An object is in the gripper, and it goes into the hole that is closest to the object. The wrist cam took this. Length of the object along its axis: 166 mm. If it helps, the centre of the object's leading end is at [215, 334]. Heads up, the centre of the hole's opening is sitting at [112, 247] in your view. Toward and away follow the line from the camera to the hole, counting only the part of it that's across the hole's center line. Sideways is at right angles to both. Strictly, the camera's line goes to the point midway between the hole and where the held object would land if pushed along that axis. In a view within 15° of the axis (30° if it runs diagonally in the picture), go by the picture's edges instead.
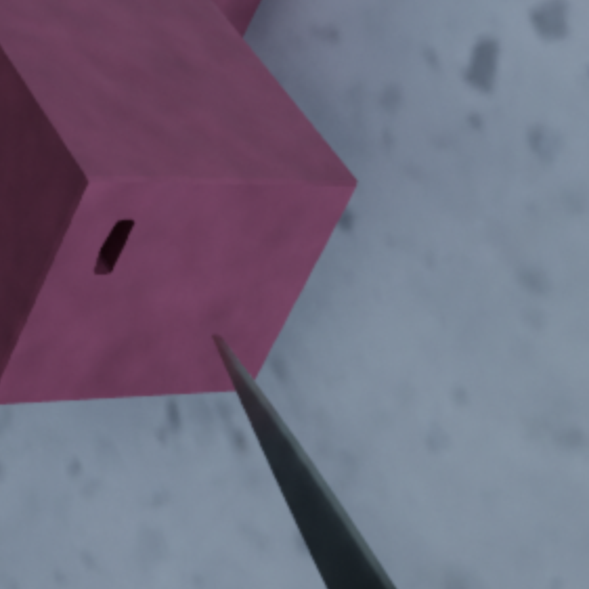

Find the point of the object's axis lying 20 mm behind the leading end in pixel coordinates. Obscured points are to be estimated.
[330, 542]

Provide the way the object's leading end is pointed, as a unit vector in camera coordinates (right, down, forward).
[-0.36, -0.58, 0.73]

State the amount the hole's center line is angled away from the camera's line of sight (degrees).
51°

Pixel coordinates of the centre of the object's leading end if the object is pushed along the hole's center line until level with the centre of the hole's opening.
[174, 271]

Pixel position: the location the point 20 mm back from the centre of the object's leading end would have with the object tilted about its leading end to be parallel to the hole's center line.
[351, 537]

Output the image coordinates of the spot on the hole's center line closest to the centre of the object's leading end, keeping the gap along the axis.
[153, 311]

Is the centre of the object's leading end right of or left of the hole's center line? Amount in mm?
right, 3 mm

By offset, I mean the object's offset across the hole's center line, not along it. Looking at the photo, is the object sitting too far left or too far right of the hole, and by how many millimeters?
Too far right, 3 mm

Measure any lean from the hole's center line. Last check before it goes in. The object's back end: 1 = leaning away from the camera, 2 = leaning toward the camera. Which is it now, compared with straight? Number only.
2

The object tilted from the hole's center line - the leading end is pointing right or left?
right

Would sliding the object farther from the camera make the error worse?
Yes
